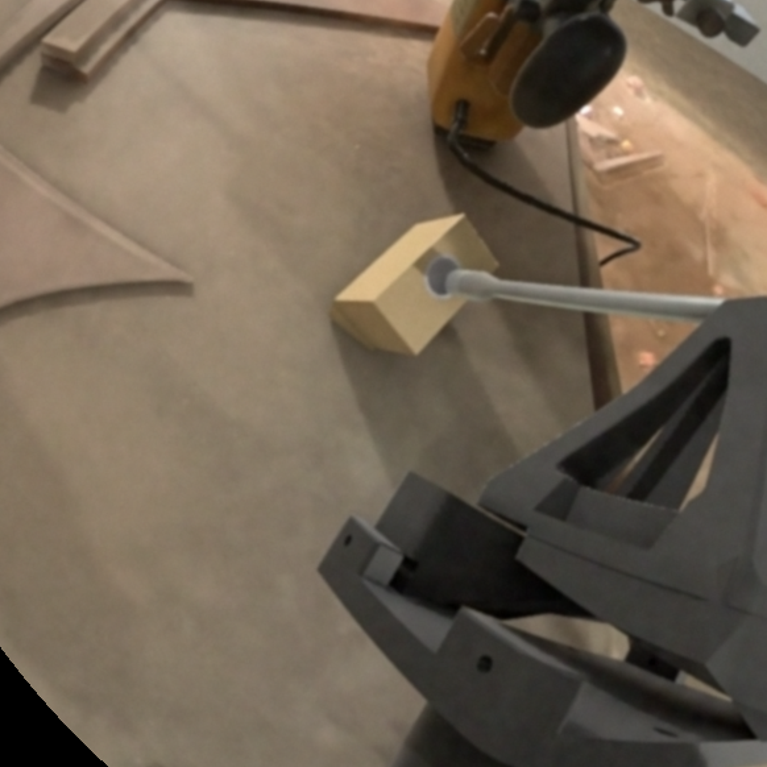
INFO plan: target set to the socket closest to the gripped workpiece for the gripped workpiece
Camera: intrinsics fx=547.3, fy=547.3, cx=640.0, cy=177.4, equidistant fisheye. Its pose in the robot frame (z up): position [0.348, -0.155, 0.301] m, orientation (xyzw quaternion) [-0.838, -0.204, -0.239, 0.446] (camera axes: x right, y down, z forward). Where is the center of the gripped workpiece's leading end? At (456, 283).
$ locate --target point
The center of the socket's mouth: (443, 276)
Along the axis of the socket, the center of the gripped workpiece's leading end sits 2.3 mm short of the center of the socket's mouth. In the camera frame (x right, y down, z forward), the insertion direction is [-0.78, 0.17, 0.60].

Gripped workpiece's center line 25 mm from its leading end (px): (477, 284)
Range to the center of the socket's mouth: 29.6 cm
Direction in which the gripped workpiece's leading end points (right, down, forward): [-0.68, 0.13, 0.72]
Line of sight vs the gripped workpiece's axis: 24.0 degrees
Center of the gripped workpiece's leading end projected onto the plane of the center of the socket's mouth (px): (454, 283)
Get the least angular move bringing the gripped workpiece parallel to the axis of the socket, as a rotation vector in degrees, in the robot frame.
[-7, 3, 5]
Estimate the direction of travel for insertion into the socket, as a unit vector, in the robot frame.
[-0.40, 0.32, -0.86]
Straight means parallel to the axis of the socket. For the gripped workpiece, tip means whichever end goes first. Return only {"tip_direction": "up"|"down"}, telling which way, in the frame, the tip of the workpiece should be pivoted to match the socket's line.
{"tip_direction": "down"}
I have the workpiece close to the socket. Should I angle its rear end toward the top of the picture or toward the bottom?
Top
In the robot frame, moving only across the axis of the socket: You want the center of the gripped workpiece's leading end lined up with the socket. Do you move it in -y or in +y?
-y
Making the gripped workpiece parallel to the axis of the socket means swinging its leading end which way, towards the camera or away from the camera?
Towards
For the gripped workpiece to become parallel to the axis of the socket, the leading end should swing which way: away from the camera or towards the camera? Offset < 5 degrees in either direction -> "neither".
Towards
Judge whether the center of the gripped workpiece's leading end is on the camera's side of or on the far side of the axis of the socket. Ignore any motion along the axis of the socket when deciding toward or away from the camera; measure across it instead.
Far side
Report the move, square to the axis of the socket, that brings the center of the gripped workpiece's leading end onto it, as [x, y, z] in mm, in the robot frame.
[-6.8, -2.1, 2.4]
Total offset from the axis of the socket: 7.6 mm
